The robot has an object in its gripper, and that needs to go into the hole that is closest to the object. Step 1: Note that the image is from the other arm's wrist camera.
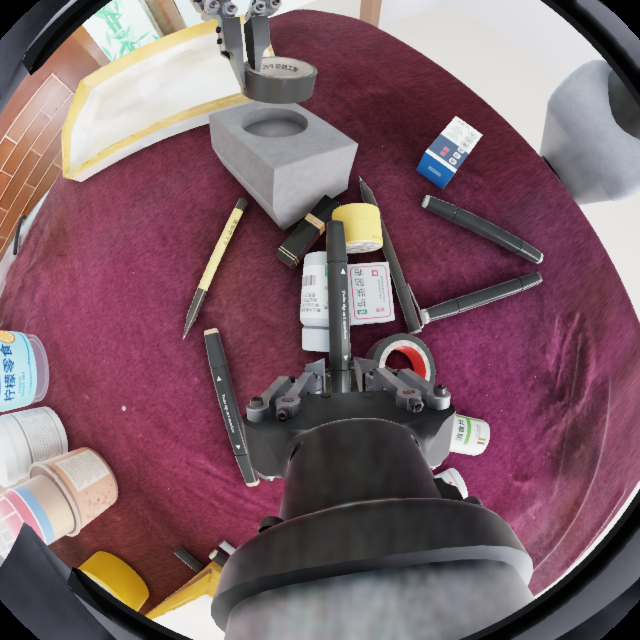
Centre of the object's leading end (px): (276,89)
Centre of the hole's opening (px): (274,121)
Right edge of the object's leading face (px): (312,92)
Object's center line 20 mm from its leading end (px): (279,68)
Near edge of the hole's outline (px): (273,137)
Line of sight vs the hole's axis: 63°
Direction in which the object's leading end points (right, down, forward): [-0.19, 0.37, 0.91]
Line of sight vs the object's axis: 66°
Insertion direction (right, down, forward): [-0.15, 0.40, 0.90]
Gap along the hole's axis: 30.6 mm
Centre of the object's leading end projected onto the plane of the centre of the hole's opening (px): (274,120)
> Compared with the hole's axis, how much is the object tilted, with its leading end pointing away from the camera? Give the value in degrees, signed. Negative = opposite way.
+2
